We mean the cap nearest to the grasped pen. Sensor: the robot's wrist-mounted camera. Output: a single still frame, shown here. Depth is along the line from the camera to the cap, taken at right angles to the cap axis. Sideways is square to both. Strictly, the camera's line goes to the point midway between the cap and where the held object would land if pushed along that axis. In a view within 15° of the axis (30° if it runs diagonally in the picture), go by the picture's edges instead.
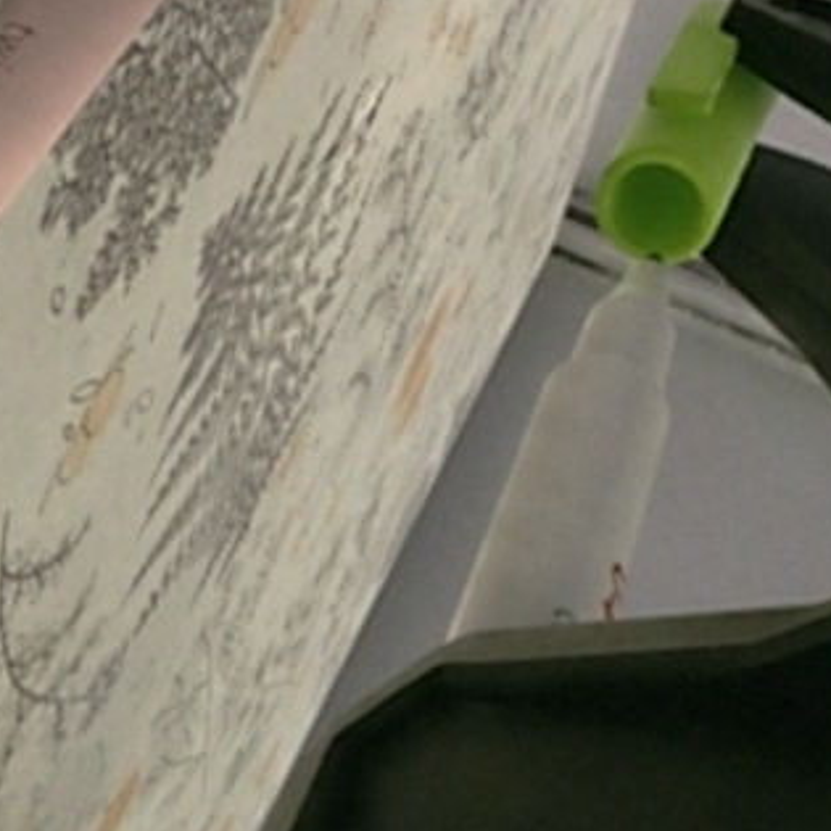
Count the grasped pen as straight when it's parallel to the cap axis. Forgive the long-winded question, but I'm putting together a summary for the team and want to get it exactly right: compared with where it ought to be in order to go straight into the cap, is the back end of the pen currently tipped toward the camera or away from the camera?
Away
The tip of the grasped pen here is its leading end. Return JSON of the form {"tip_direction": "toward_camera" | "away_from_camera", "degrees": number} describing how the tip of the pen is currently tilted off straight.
{"tip_direction": "toward_camera", "degrees": 7}
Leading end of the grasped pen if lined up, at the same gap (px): (649, 218)
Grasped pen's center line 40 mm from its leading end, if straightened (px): (549, 473)
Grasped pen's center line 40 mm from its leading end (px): (561, 540)
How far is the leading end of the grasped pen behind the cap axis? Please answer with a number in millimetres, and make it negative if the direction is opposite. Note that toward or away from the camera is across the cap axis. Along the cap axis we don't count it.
2.9
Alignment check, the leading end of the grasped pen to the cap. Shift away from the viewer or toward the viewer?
Toward
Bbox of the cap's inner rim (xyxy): [609, 162, 702, 250]
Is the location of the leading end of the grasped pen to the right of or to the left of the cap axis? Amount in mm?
Right, 1.9 mm
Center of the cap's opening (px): (655, 207)
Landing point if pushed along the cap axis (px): (662, 243)
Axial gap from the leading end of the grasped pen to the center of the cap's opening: 2.8 mm
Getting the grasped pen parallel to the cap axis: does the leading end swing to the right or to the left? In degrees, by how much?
Right, 4 degrees
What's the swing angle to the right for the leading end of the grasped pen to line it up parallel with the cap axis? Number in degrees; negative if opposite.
4
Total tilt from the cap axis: 8 degrees
